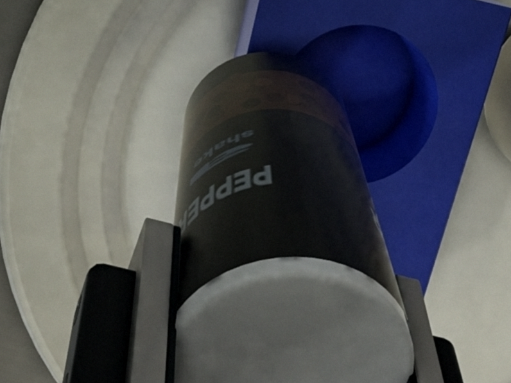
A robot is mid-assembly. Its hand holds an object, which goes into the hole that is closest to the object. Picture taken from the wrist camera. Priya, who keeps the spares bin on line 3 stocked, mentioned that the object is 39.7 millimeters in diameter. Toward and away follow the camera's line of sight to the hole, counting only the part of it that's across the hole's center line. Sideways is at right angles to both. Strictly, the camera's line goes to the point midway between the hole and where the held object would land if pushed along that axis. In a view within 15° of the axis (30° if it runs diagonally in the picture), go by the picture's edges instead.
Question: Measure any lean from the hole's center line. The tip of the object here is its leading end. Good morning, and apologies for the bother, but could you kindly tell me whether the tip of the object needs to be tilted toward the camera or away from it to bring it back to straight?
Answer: Away

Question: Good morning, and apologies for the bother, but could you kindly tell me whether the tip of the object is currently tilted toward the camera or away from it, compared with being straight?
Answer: Toward

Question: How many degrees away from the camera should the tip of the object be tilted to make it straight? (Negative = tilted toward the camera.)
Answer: 7°

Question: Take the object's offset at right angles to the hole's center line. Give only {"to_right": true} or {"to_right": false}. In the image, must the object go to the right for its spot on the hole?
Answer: {"to_right": true}

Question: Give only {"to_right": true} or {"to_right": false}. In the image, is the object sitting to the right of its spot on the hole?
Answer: {"to_right": false}

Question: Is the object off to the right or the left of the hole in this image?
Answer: The left

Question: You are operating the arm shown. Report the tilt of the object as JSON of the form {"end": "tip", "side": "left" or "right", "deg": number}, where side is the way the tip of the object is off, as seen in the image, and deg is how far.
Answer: {"end": "tip", "side": "right", "deg": 7}

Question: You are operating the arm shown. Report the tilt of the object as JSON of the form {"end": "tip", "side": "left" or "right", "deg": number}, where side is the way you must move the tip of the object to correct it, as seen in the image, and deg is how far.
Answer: {"end": "tip", "side": "left", "deg": 7}
